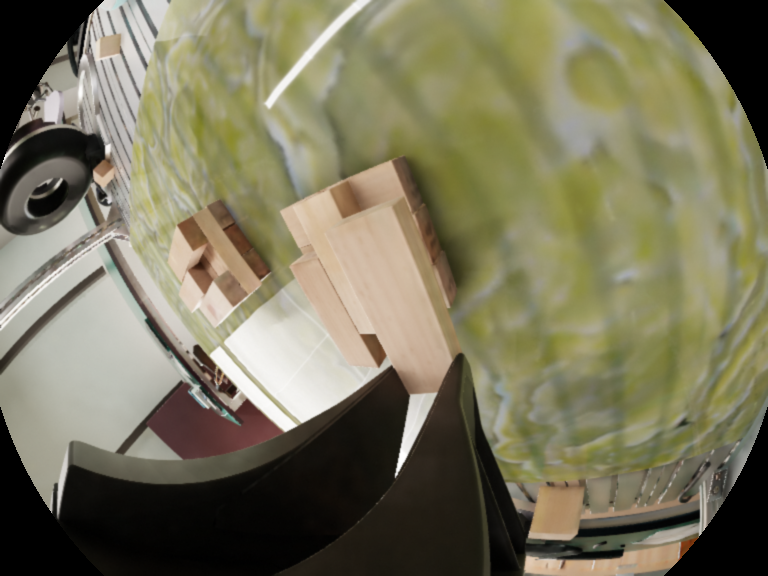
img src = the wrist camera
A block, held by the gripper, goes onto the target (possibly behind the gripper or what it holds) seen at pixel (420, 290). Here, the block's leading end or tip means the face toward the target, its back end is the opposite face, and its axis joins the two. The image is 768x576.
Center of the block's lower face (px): [411, 299]
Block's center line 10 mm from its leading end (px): [405, 314]
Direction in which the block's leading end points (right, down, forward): [0.29, -0.50, 0.82]
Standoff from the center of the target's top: 24.7 mm
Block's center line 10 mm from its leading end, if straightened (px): [401, 315]
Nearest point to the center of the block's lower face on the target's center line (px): [400, 323]
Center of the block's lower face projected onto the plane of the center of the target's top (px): [431, 267]
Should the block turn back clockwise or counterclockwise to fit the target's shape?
clockwise
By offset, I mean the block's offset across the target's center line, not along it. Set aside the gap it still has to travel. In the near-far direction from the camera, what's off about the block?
It's too near the camera.
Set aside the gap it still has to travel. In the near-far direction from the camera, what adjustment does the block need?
Move it farther from the camera.
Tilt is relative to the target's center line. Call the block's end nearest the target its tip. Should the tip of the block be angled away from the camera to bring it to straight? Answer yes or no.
no
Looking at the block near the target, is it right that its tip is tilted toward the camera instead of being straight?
No
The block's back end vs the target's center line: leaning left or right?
Right
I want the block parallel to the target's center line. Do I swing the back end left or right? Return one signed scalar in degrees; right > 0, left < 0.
-6
